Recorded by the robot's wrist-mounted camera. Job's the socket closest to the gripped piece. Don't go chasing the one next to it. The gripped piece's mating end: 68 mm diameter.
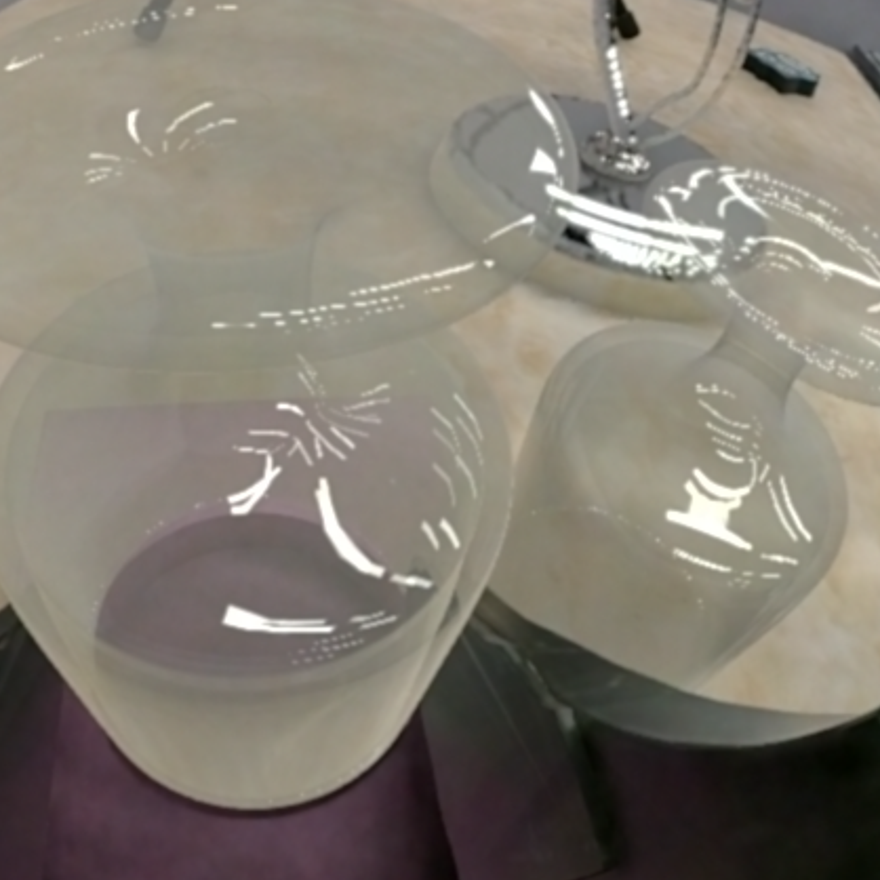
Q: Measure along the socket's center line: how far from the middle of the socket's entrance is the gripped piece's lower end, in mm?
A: 4.9 mm
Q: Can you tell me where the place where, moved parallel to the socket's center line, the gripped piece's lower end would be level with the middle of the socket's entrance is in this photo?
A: (254, 649)
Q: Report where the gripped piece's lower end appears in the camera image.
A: (253, 639)
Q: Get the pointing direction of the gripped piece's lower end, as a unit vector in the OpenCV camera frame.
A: [0.01, 0.53, 0.85]
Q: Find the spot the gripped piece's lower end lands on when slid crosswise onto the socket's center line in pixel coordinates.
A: (250, 642)
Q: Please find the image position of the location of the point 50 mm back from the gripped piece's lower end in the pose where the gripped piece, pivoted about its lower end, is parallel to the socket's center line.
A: (244, 489)
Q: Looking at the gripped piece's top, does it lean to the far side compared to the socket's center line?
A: No
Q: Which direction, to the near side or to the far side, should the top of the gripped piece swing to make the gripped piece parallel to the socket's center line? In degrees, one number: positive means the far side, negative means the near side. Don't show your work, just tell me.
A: +4
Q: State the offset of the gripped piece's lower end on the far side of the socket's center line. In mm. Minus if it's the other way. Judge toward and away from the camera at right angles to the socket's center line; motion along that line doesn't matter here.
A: +0.7
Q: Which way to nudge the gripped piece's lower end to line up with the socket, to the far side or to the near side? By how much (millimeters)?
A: Near side, 0.7 mm
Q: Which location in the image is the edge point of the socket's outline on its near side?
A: (263, 819)
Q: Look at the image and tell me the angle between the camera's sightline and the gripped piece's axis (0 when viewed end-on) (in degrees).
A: 21°
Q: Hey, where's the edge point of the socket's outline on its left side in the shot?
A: (84, 661)
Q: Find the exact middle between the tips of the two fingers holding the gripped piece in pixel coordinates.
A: (248, 555)
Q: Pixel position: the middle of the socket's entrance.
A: (251, 652)
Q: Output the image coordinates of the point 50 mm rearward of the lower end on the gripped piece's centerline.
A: (245, 508)
